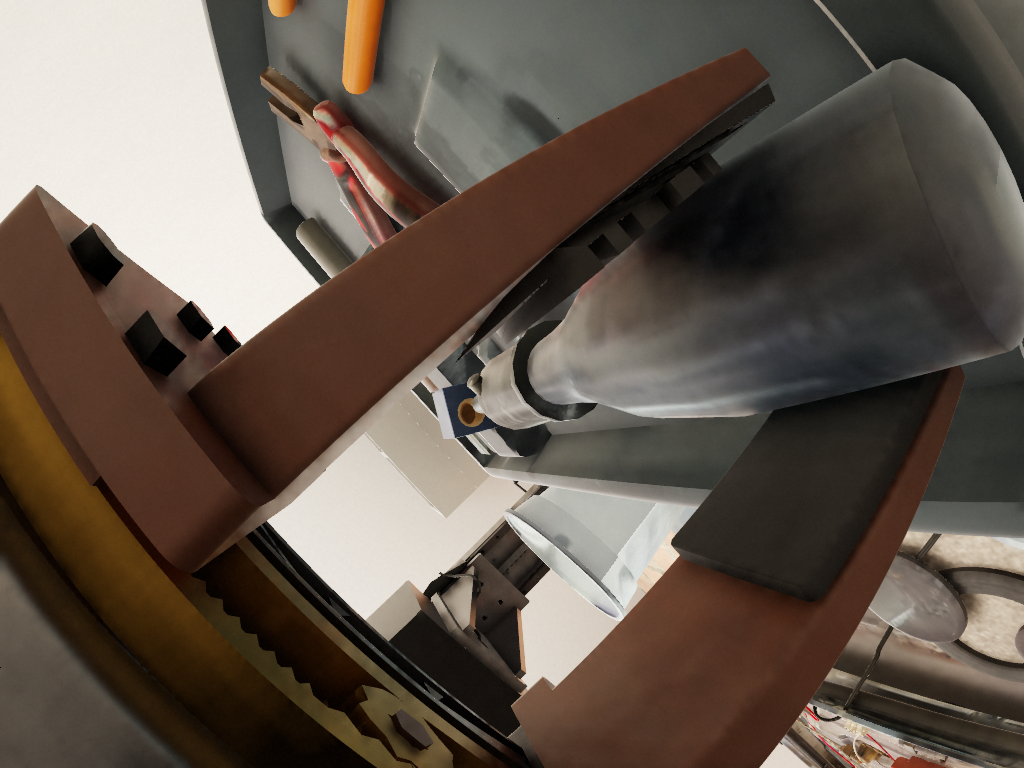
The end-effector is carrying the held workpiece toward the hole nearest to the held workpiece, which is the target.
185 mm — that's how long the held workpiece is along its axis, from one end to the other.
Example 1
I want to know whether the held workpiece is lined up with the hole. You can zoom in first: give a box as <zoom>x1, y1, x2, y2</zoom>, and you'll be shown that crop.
<zoom>440, 360, 540, 460</zoom>
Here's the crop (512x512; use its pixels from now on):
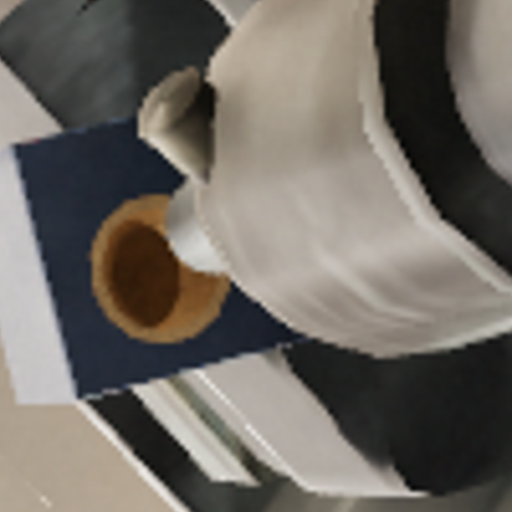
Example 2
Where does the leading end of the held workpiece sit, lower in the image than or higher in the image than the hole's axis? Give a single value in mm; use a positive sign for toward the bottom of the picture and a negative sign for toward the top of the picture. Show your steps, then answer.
Leading end at (211, 224), hole at (160, 269)
Gap along the axis ≈ 0.7 mm
Pushed straight in, it lands at (209, 225)
Its miss has a component of 44.6 px toward the top of the picture
Scale that way ≈ 13.08 px/mm
Offset = 44.6 / 13.08 = 3.4 mm
So: -3.4
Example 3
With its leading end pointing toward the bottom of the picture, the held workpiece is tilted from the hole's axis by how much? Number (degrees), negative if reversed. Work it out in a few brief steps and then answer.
Leading end at (211, 224)
50 mm back along its center line: (427, 144)
If it were straight, that would be at (425, 162)
The difference has a component of 17.9 px toward the top of the picture
At about 16.98 px/mm, that's 17.9 / 16.98 = 1.1 mm
Its rear end leans asin(1.1 / 50) = 1° that way, so its leading end points toward the bottom of the picture
So: +1
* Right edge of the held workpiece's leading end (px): (259, 226)
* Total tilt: 1°
